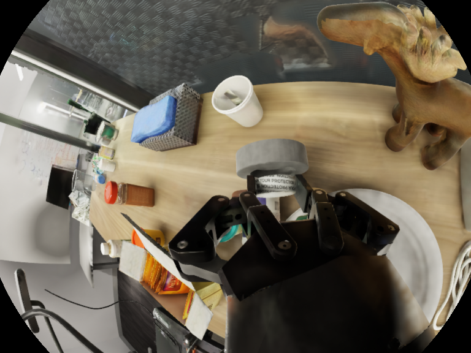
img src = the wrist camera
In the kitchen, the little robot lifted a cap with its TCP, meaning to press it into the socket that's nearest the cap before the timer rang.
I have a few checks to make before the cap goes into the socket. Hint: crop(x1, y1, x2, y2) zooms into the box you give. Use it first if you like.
crop(220, 140, 320, 240)
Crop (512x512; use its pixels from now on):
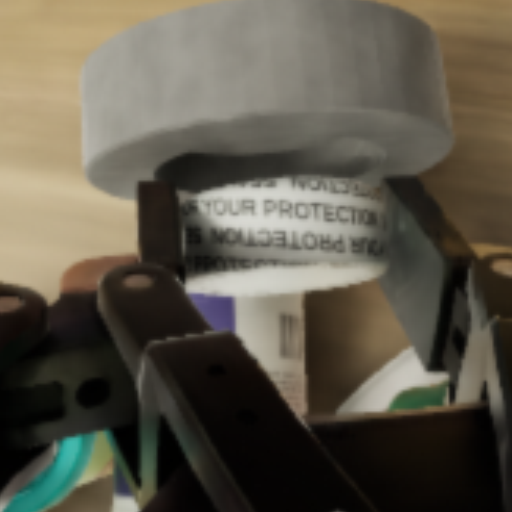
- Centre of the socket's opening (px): (270, 168)
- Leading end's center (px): (277, 201)
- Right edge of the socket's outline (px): (385, 158)
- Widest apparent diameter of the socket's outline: 233 px
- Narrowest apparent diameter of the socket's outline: 56 px
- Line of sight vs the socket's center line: 76.2°
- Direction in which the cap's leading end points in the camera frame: [-0.03, -0.97, 0.25]
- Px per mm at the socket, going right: 5.1
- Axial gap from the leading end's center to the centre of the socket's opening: 7.6 mm
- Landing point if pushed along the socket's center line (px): (274, 162)
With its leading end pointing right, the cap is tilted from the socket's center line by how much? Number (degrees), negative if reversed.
0.2
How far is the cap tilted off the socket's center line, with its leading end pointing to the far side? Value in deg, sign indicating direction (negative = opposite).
1.2
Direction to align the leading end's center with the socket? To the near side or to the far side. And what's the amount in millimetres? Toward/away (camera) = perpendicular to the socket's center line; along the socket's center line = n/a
Hard to tell from this view: probably between 2.0 mm to the near side and 10.0 mm to the far side. I'd look again from closer, or from another side.
